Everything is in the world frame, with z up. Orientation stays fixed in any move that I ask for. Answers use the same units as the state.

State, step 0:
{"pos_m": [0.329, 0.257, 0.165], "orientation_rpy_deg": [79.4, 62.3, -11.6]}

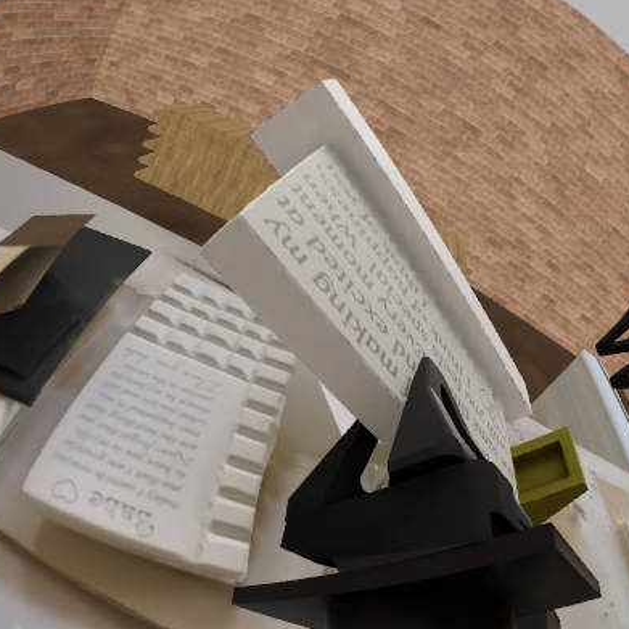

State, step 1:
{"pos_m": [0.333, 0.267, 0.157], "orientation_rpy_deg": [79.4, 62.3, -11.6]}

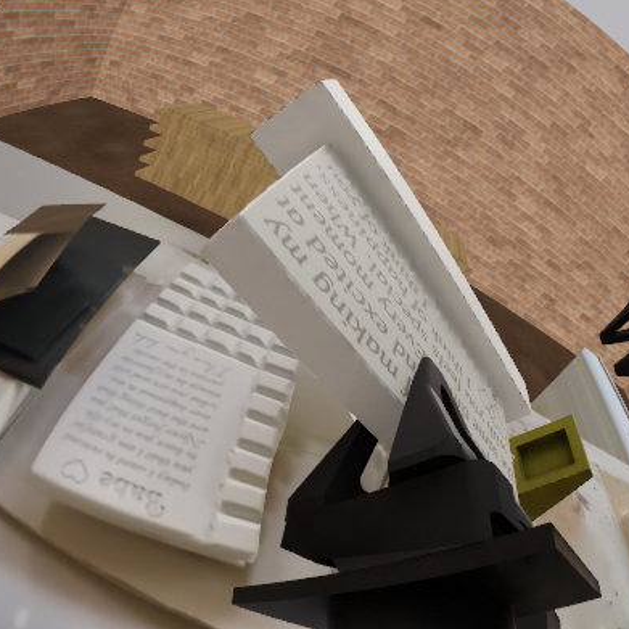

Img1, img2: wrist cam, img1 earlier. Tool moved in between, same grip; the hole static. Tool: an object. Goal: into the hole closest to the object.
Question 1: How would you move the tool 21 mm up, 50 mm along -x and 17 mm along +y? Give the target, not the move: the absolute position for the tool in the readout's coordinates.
[0.283, 0.284, 0.178]
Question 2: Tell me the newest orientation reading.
[79.4, 62.3, -11.6]
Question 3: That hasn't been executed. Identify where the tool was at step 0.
[0.329, 0.257, 0.165]
